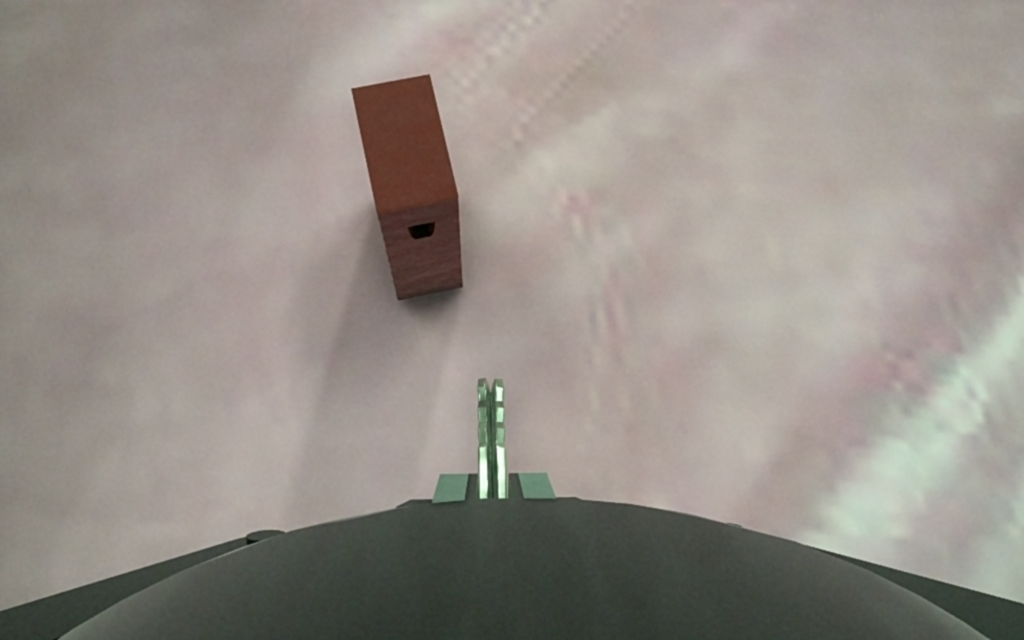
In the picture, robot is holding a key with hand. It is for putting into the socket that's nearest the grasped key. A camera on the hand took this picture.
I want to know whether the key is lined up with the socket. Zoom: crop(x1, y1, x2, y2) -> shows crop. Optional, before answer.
crop(230, 40, 650, 460)
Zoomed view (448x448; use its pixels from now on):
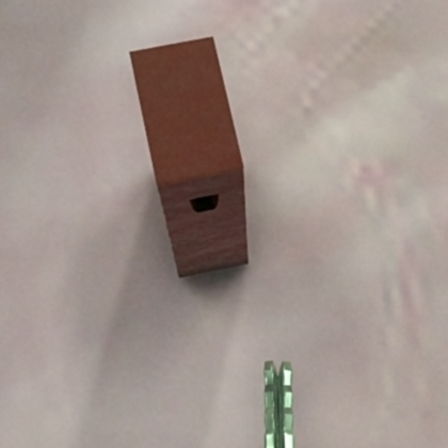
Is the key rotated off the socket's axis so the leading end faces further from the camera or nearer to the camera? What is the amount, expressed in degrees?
further, 26°
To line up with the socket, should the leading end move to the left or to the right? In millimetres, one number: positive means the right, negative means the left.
-6.7
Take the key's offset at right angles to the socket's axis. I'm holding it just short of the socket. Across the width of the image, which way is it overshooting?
To the right.
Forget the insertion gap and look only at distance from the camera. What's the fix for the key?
Move it toward the camera.
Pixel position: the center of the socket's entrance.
(205,203)
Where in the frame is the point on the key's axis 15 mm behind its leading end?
(278,431)
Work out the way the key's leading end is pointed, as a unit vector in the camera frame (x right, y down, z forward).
[-0.03, -0.72, 0.69]
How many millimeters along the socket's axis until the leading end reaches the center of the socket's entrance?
34.9 mm
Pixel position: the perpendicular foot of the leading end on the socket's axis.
(242,371)
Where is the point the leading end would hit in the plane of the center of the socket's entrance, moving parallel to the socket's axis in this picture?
(239,202)
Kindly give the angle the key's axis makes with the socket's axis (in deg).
28°
